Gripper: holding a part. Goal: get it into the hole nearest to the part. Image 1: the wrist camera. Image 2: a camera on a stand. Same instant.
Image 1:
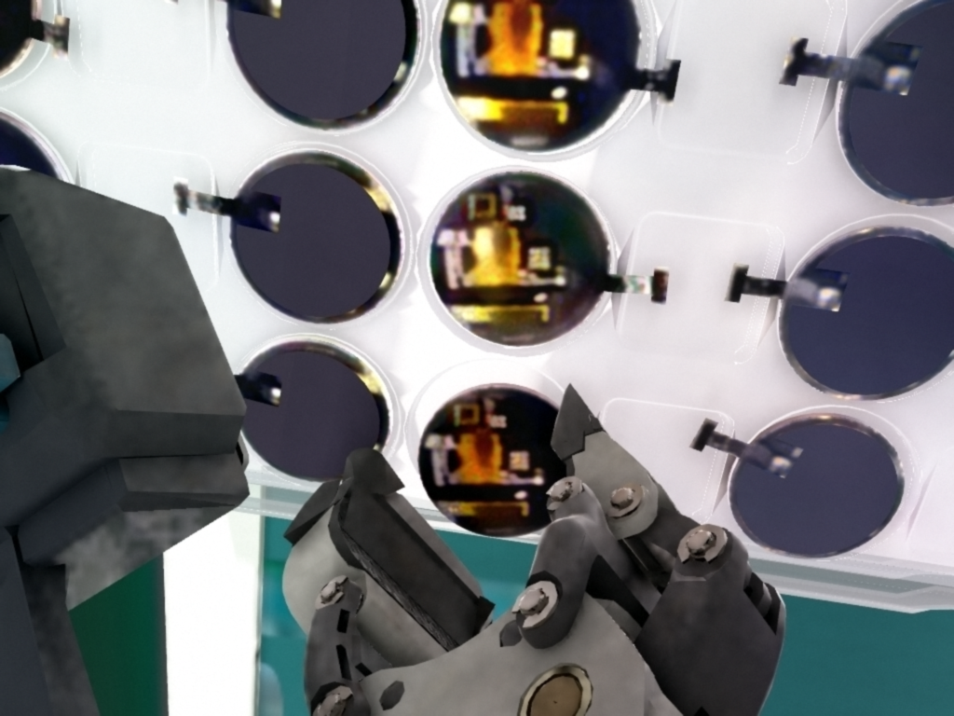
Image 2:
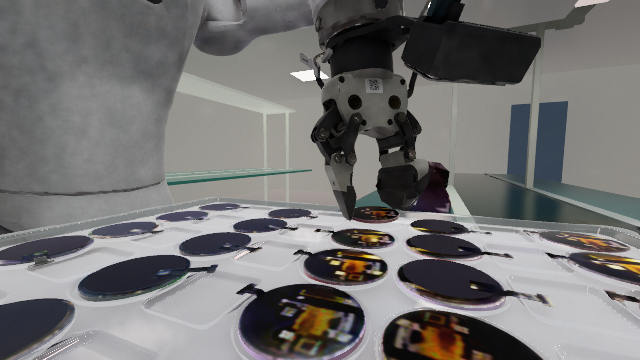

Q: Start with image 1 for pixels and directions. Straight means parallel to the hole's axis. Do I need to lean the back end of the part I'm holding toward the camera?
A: No.
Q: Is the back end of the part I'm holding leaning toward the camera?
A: Yes.
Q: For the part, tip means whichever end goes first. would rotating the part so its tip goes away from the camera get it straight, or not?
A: no
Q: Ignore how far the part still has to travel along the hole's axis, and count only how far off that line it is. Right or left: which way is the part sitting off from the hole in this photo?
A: right
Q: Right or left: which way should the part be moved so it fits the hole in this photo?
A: left
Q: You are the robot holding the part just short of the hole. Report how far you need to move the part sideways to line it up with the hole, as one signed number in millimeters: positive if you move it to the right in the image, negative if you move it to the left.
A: -2.7 mm
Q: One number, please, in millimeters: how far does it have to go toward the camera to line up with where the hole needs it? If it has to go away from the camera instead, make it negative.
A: +3.3 mm
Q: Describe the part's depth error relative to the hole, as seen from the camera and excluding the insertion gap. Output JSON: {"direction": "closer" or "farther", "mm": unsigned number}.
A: {"direction": "farther", "mm": 3.3}
